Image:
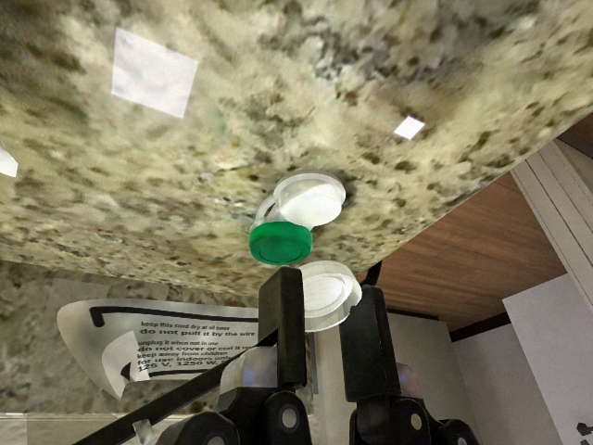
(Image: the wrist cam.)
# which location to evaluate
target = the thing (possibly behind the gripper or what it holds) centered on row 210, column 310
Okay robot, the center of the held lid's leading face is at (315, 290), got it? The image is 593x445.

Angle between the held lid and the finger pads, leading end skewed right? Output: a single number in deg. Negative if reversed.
-1
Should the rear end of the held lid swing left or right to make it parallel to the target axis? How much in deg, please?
left, 11°
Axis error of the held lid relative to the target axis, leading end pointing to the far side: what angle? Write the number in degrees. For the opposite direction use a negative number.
17
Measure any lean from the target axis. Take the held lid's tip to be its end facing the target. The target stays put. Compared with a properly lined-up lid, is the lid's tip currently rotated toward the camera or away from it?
The tip is rotated 17° away from the camera.
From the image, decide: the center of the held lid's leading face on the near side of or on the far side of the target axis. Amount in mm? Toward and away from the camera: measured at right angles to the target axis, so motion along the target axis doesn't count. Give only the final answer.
far side, 5.6 mm
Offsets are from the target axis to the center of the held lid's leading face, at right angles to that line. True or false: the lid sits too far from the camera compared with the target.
True
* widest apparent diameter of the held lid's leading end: 81 px
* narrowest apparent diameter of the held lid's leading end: 52 px
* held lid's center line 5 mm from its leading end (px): (318, 300)
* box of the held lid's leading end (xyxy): [275, 260, 354, 316]
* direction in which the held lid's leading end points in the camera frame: [-0.20, -0.59, 0.78]
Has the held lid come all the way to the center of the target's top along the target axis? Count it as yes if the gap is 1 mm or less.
no
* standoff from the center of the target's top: 34.5 mm
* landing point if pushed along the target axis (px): (309, 218)
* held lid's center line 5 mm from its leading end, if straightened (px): (316, 302)
